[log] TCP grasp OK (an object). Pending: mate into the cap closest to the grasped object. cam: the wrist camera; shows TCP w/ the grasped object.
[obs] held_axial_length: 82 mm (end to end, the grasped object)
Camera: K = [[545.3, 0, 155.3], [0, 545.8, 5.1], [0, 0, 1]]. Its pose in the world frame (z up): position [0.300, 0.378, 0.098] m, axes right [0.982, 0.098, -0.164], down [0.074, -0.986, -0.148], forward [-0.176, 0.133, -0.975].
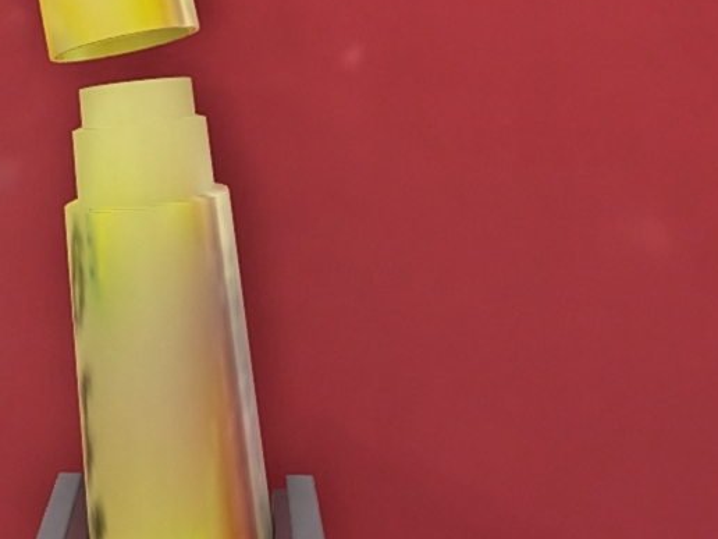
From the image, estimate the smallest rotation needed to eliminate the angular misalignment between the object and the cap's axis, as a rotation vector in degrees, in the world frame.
[1, 0, 6]
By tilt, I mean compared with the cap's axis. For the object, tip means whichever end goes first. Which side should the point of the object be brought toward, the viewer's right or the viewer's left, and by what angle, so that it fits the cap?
The viewer's left, 6°
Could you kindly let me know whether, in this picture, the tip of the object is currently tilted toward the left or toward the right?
The tip is tilted toward the right.
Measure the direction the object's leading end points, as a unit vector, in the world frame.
[-0.21, 0.98, -0.02]
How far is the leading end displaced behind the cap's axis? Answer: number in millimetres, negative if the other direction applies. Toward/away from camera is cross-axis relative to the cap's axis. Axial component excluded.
-2.2
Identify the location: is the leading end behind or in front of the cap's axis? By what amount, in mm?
in front, 2.2 mm
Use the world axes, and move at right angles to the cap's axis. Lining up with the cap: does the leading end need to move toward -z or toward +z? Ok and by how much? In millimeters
-z, 2.1 mm
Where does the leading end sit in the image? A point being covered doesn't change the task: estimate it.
[135, 84]
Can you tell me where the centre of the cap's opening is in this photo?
[125, 44]
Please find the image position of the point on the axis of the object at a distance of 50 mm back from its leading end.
[173, 451]
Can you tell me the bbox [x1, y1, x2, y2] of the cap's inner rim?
[59, 27, 189, 59]
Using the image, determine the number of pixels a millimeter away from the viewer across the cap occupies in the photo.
0.8
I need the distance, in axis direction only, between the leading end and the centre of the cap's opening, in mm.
6.6 mm
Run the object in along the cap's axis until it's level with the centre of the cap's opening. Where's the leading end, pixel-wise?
[126, 42]
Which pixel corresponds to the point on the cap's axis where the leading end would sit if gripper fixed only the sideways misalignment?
[134, 85]
